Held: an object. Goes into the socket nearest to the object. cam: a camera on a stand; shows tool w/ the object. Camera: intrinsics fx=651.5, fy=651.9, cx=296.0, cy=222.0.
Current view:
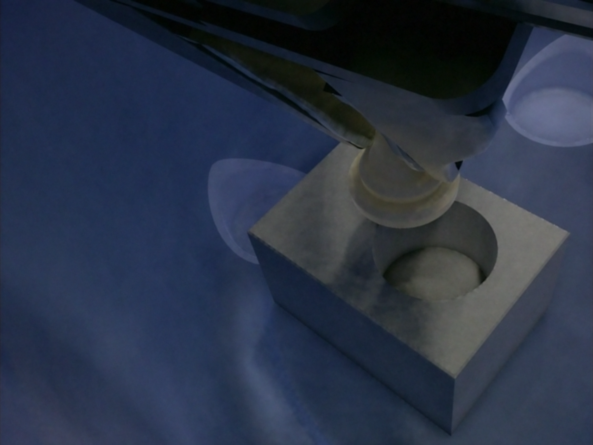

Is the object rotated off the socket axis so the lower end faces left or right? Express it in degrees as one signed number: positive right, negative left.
0
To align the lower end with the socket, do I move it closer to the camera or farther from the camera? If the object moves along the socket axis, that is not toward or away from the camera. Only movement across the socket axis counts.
Closer
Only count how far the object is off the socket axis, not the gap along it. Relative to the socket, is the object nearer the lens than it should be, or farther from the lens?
Farther
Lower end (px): (403, 184)
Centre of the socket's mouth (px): (433, 246)
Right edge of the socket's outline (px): (497, 244)
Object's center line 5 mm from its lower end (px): (402, 171)
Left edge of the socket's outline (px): (372, 247)
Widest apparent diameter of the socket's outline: 126 px
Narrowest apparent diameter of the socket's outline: 102 px
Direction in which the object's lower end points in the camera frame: [0.17, 0.57, 0.80]
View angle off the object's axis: 38 degrees
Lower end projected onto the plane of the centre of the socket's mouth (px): (405, 223)
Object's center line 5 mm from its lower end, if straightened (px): (402, 171)
